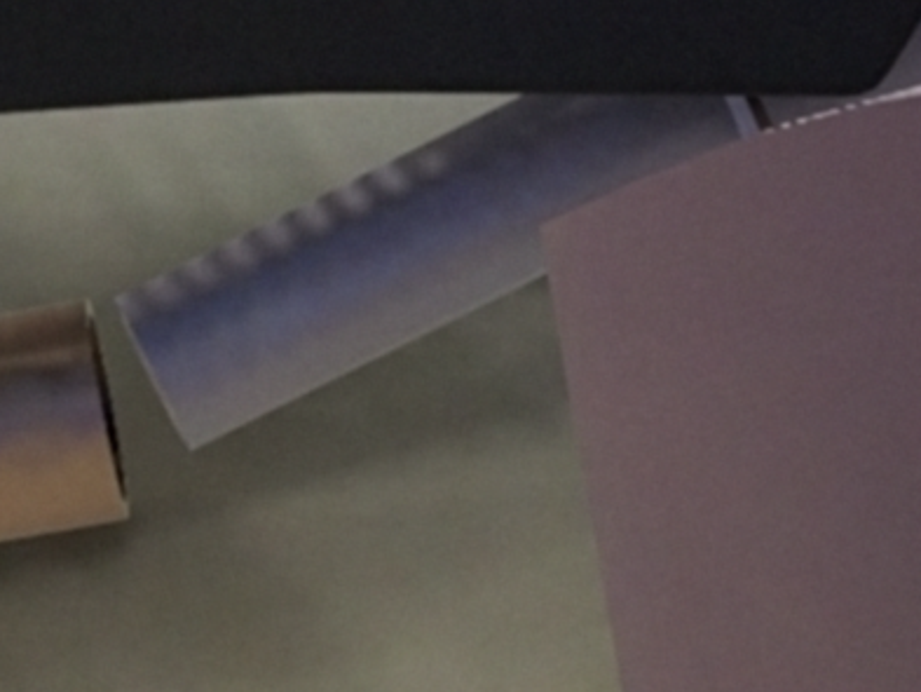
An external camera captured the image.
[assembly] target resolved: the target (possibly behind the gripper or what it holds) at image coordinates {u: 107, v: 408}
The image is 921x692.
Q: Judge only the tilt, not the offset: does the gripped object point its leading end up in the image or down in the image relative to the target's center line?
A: Down

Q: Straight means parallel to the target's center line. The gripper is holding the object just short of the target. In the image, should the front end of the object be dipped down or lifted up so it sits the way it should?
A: up

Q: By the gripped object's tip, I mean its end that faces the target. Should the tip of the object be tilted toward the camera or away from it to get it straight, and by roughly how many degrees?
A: Away from the camera, 5°

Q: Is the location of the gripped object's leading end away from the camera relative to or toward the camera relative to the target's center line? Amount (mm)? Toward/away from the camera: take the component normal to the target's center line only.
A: Can't tell exactly from this view: probably between 6.0 mm toward and 4.0 mm away. A closer look or another angle would help.
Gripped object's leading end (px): (151, 375)
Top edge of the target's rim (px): (89, 312)
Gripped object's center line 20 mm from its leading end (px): (457, 223)
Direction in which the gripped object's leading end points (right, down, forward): [-0.90, 0.44, 0.02]
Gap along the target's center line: 2.9 mm
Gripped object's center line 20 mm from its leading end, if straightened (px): (490, 314)
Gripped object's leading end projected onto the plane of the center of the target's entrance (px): (102, 384)
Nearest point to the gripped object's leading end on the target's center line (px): (156, 399)
